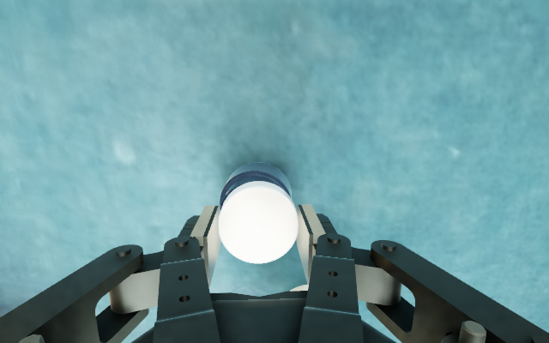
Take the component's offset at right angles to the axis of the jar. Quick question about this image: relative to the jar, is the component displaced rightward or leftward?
It's displaced rightward.
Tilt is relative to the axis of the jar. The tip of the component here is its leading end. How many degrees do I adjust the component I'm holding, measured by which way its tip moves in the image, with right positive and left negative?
4°
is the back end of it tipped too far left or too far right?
right
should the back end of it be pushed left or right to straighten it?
left
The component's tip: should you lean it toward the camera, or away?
toward
